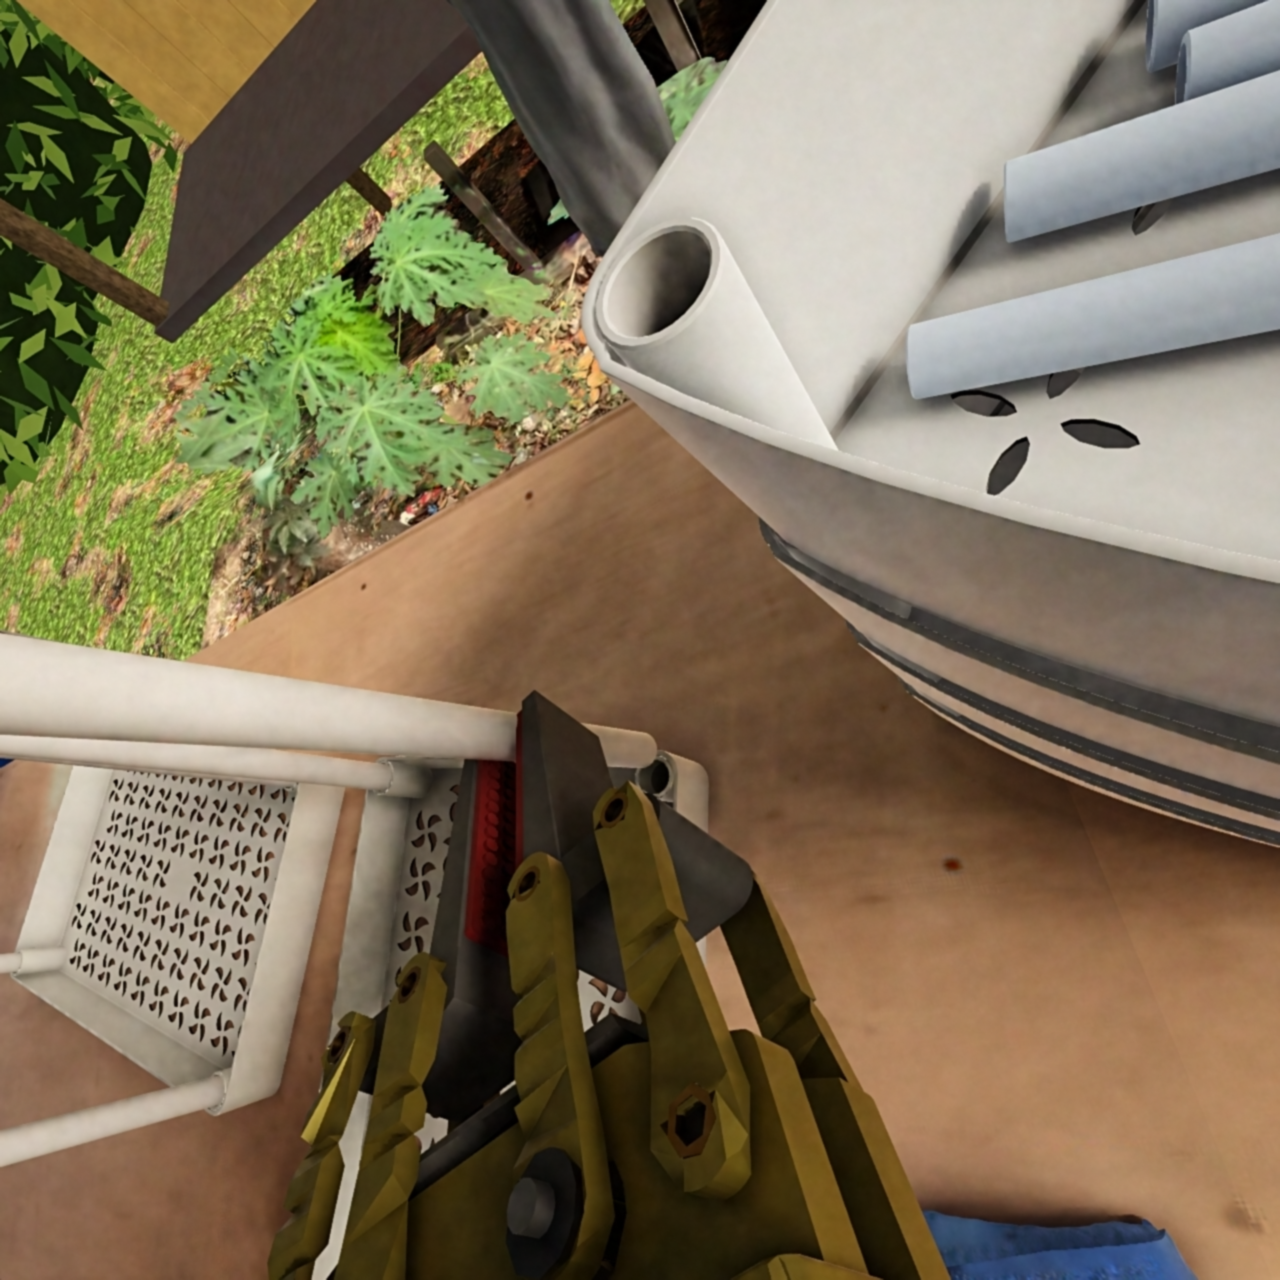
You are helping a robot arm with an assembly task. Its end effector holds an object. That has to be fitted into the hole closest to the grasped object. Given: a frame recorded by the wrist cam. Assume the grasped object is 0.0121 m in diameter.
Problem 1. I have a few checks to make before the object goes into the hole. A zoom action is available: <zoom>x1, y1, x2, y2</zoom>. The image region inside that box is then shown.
<zoom>560, 650, 710, 800</zoom>
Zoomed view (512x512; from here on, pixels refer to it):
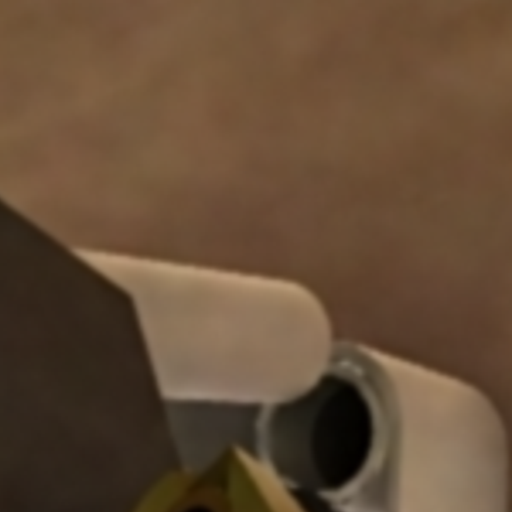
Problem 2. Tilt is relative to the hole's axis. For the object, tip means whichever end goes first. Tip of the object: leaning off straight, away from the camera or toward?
Away
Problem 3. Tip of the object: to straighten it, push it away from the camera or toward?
Toward
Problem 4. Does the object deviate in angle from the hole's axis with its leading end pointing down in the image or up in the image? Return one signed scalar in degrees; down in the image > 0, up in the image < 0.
-4
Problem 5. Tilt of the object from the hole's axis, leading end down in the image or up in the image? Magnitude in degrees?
up, 4 degrees
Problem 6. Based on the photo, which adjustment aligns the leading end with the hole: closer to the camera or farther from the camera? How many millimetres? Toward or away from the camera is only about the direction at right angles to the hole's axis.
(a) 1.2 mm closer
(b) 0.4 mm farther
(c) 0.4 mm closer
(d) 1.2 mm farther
d
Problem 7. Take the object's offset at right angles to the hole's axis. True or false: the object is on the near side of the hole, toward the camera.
True
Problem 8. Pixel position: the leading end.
(278, 342)
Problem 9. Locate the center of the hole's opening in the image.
(319, 432)
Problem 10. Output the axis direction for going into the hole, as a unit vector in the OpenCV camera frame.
[0.51, 0.26, 0.82]
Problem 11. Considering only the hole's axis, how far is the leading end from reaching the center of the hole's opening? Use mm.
13.8 mm
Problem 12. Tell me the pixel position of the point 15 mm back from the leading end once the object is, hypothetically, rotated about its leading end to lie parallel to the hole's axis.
(199, 322)
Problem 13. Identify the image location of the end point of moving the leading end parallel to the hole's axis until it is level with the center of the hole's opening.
(344, 358)
